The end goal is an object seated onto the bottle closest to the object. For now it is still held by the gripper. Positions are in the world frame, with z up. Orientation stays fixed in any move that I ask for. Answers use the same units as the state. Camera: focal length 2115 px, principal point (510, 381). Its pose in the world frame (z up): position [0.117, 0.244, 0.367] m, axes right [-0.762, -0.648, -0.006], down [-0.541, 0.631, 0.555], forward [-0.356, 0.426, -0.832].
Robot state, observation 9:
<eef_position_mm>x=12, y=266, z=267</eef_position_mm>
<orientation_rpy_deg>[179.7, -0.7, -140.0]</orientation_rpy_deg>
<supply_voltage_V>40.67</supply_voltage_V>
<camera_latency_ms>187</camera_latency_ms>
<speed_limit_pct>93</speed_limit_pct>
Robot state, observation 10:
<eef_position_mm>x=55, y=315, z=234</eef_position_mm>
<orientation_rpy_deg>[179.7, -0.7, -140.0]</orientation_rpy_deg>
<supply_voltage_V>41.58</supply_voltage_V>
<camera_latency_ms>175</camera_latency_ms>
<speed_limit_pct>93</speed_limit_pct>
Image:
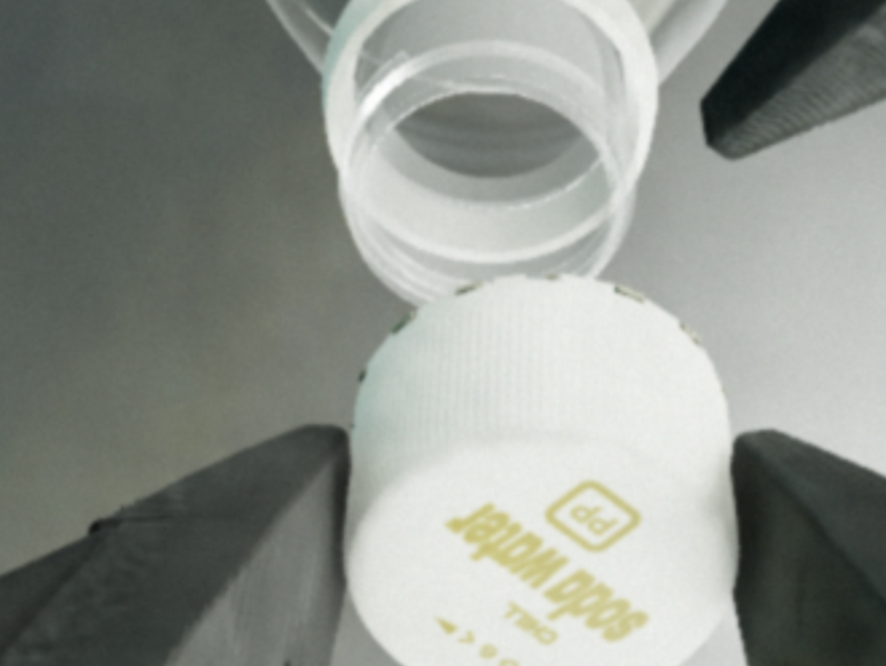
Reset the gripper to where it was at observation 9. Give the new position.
x=12, y=266, z=267
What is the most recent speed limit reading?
93%
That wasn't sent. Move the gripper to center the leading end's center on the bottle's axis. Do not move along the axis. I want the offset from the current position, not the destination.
x=10, y=-4, z=0
